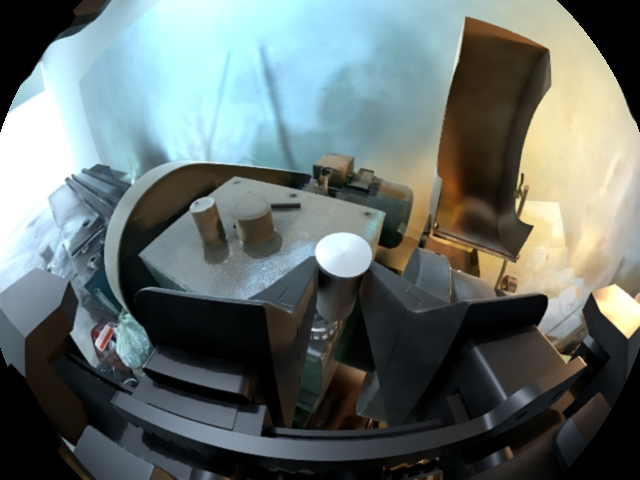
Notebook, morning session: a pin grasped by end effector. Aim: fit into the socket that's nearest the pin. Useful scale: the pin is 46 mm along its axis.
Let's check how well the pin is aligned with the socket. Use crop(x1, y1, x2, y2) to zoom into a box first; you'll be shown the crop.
crop(260, 210, 400, 350)
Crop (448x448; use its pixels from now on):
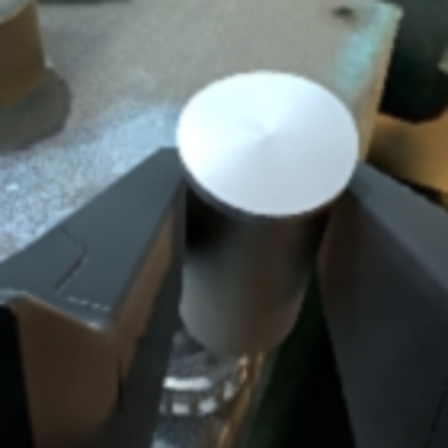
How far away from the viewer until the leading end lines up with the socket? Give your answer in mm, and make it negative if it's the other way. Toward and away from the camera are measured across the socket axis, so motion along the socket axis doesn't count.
1
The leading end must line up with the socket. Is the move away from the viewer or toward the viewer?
Away
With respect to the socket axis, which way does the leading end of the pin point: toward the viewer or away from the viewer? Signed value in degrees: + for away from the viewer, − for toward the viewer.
5
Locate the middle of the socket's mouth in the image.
(183, 330)
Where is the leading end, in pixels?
(238, 304)
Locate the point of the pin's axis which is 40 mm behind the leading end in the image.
(263, 164)
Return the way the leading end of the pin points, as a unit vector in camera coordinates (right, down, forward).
[-0.03, 0.66, 0.75]
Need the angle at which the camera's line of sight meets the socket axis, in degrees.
29°
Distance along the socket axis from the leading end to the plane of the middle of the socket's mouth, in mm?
12 mm
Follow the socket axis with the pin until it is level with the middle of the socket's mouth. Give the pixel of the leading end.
(234, 338)
